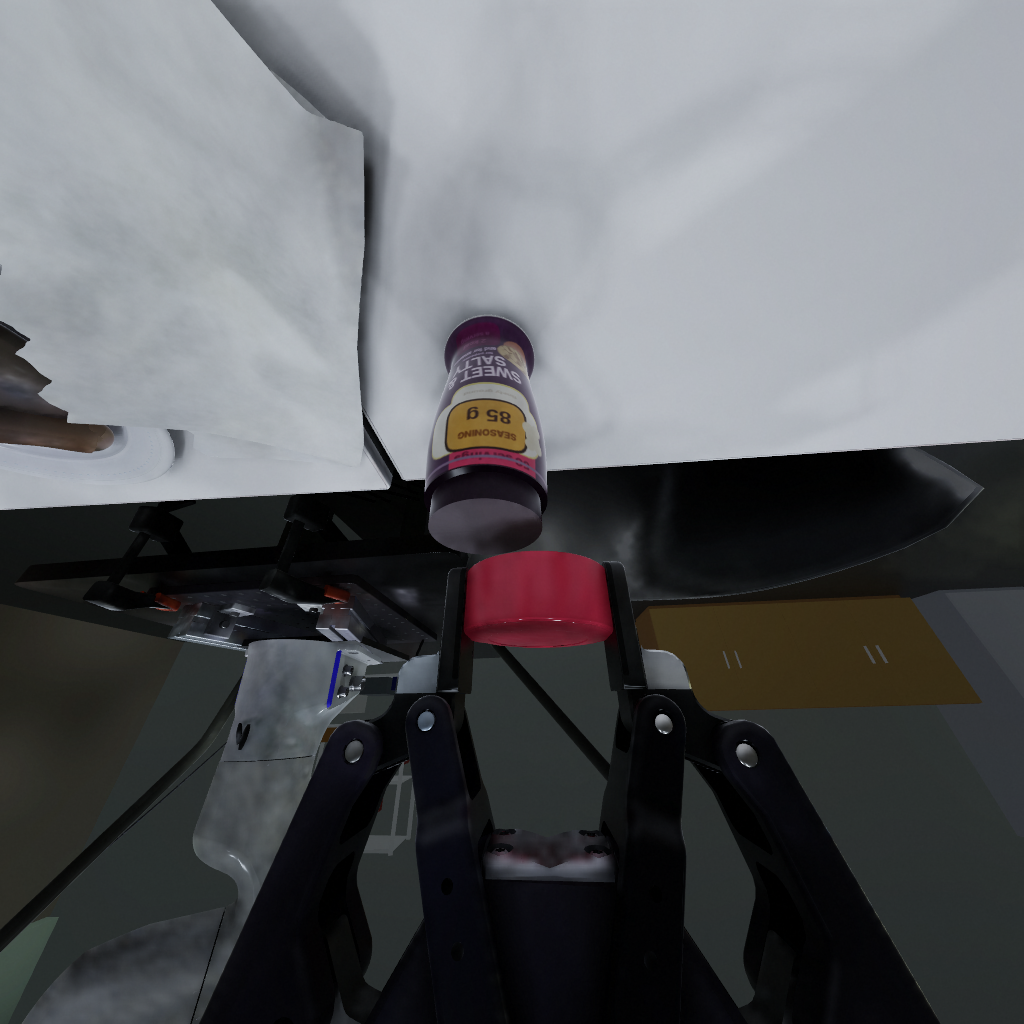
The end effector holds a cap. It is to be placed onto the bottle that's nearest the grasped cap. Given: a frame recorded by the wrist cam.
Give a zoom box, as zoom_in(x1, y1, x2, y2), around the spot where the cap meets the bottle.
zoom_in(300, 380, 650, 730)
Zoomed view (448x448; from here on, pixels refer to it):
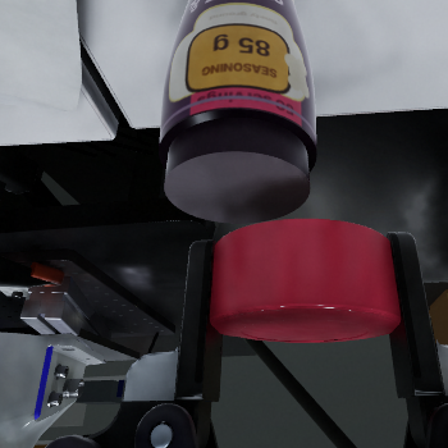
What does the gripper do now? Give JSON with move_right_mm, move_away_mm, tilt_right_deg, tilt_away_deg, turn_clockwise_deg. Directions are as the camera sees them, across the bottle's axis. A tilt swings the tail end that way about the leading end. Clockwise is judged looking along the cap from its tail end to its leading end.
{"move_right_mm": -17.9, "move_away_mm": -6.3, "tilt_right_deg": 2, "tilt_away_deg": -2, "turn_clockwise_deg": 0}
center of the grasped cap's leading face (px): (301, 253)
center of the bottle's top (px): (238, 192)
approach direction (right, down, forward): [-0.02, -0.84, 0.54]
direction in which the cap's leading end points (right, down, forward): [0.01, -0.86, 0.51]
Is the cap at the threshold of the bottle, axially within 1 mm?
no
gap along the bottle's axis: 17 mm
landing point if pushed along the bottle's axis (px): (298, 201)
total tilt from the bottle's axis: 2.6 deg
